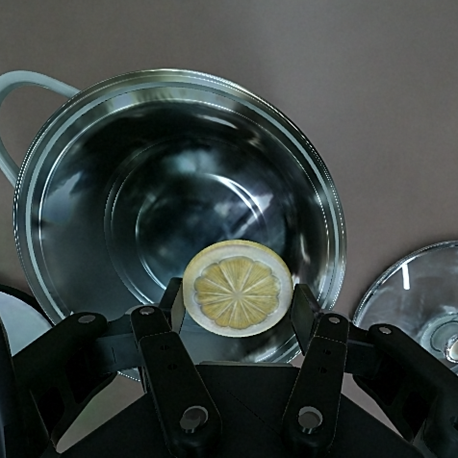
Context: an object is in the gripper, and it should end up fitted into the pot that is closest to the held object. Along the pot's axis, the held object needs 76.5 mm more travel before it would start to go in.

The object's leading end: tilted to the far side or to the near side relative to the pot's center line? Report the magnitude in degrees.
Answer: 9° to the near side

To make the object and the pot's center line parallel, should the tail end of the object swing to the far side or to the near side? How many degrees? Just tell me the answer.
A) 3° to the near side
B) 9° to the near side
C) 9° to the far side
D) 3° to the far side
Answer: B

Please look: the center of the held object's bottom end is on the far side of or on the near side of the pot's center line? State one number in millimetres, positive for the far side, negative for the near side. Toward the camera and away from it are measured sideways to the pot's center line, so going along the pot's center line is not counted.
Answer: -19.7

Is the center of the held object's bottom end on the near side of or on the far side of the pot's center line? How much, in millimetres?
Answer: 19.7 mm to the near side

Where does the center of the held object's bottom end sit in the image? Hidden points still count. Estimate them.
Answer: (238, 291)

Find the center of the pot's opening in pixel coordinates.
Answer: (193, 267)

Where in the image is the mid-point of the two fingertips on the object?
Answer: (237, 291)

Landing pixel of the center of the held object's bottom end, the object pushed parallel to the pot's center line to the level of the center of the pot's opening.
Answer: (237, 254)
